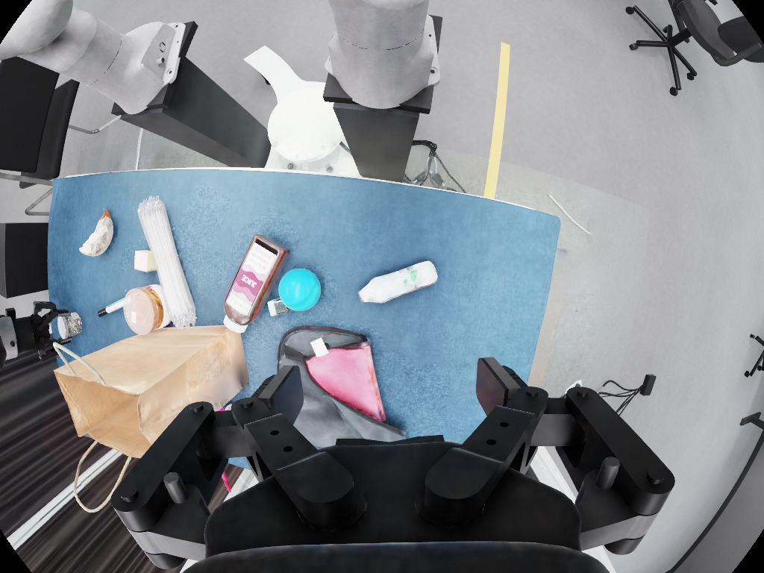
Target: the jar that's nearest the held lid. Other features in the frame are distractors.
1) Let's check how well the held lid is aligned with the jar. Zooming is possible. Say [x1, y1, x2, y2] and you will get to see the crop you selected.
[20, 270, 120, 370]
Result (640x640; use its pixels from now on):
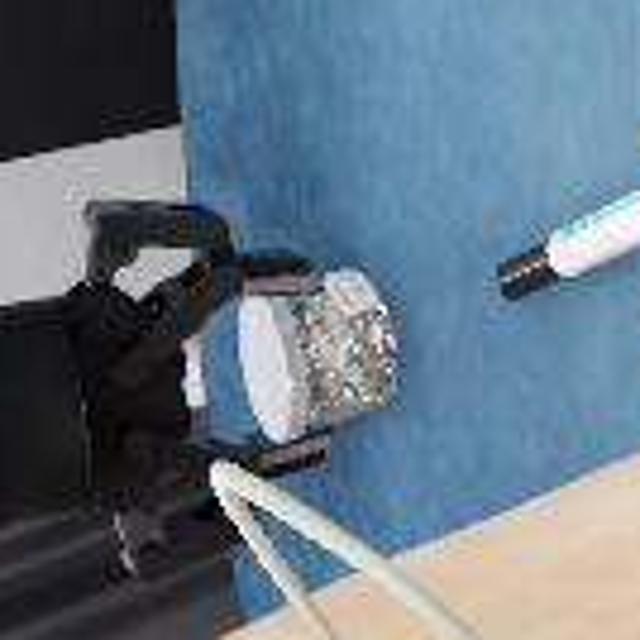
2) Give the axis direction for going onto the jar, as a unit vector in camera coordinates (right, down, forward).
[0.01, -0.14, 0.99]
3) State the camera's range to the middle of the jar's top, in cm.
89.1 cm
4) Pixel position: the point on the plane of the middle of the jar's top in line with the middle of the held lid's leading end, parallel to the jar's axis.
[298, 357]
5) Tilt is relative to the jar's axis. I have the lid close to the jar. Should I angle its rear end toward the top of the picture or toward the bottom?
Bottom
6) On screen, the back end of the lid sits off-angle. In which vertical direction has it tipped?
Up
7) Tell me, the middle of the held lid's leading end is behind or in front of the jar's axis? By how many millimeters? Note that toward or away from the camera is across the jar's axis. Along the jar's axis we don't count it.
Can't tell exactly from this view: somewhere between 13.0 mm in front and 5.0 mm behind. A closer look or another angle would help.
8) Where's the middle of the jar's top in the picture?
[301, 358]
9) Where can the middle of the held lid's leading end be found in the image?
[281, 362]
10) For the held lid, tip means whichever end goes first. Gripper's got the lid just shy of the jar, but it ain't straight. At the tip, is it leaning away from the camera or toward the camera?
Toward
